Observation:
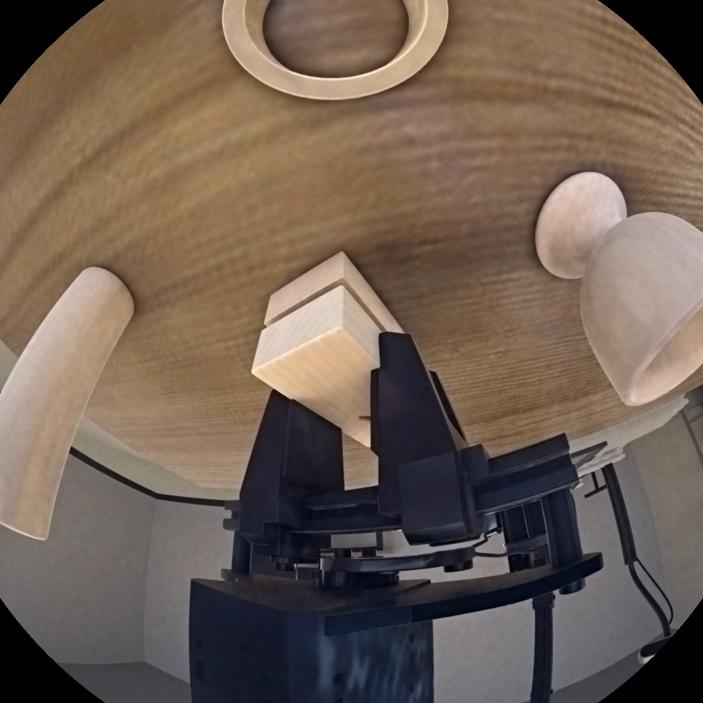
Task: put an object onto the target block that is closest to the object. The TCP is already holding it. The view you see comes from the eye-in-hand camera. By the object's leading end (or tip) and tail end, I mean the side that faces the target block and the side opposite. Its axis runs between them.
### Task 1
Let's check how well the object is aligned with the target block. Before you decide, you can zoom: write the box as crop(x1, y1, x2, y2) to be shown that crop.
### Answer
crop(200, 180, 510, 490)
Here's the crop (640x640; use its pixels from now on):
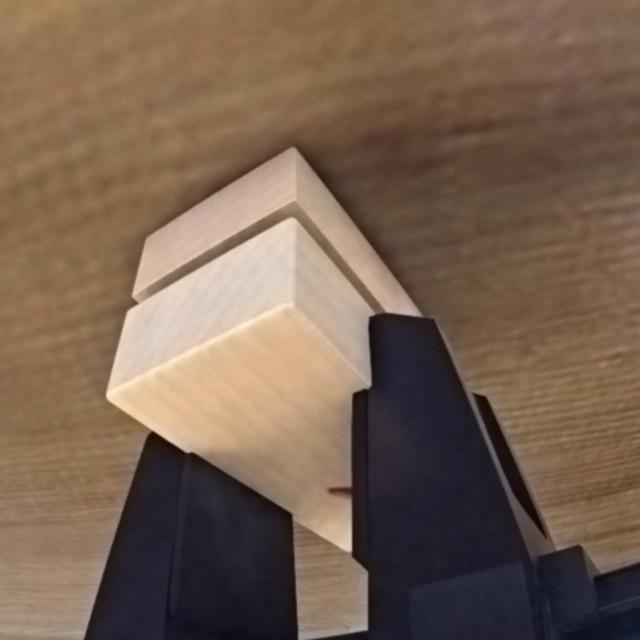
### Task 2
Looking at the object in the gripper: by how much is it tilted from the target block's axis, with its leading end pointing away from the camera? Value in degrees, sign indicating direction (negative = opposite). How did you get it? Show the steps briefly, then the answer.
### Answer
If it were straight, the object would be seen about 52° from end-on
It's seen about 52° from end-on
Its tail end leans 52 - 52 = 0°
So: 0
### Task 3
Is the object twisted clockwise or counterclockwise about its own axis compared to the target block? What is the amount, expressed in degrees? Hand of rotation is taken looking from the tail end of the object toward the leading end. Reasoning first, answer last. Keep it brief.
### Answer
Across its leading end, its midline runs from [253, 412] to [407, 348]
Matched to the target block, that would run from [253, 412] to [407, 348]
So it's rolled about 0°
So: 0°
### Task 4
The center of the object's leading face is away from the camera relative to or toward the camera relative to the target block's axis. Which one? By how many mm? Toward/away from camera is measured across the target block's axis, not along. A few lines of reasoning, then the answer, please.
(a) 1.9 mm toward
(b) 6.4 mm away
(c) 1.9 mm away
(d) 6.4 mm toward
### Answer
Leading end at [326, 382], target block at [322, 365]
Gap along the axis ≈ 5.0 mm
Pushed straight on, it lands at [324, 358]
Its miss has a component of 7.3 px toward the camera
Scale that way ≈ 3.91 px/mm
Offset = 7.3 / 3.91 = 1.9 mm
So: a
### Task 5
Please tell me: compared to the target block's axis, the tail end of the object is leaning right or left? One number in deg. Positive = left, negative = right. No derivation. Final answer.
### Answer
1
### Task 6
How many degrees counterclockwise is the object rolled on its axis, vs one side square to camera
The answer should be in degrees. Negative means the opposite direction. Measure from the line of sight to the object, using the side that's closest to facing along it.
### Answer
32
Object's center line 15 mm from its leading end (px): [328, 464]
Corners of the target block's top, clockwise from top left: [128, 298], [295, 198], [472, 416], [338, 466]
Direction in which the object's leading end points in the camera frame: [-0.01, -0.76, 0.65]
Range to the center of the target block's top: 10.1 cm
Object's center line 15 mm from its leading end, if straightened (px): [331, 464]
